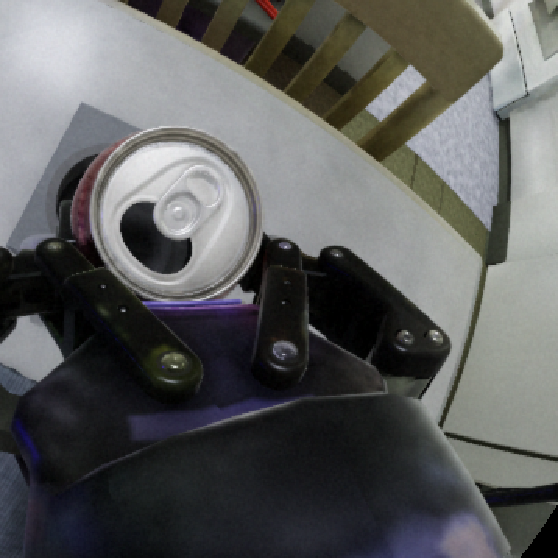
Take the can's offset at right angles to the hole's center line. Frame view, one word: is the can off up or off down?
down

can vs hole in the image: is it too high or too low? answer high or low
low

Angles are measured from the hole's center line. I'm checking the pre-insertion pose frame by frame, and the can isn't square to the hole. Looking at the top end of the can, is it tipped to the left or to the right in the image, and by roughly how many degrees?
To the left, about 4°

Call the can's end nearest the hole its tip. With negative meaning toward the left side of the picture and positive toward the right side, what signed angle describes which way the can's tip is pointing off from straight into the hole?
+4°

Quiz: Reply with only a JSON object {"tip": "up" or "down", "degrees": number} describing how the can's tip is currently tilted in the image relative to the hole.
{"tip": "up", "degrees": 2}

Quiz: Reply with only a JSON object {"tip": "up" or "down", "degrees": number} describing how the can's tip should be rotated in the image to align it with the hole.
{"tip": "down", "degrees": 2}

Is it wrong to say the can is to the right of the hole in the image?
No
